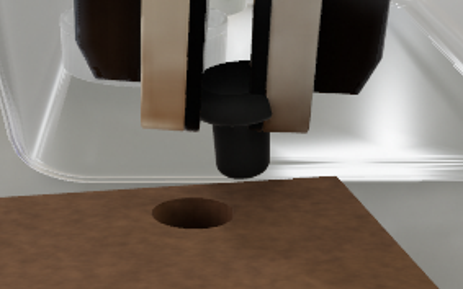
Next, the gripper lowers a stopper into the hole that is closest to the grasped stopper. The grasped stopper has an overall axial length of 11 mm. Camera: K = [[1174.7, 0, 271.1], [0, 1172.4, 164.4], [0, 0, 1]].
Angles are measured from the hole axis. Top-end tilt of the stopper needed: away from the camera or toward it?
The top end needs tilting 10° away from the camera.
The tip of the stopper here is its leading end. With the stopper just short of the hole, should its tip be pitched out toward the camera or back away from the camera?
Out toward the camera
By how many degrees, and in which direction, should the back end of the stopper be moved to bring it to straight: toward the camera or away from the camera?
10°, away from the camera
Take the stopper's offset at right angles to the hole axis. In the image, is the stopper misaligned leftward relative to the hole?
No
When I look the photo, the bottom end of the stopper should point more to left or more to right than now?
left
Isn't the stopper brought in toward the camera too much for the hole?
No
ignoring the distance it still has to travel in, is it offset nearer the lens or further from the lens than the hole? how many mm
further from the lens, 6.7 mm
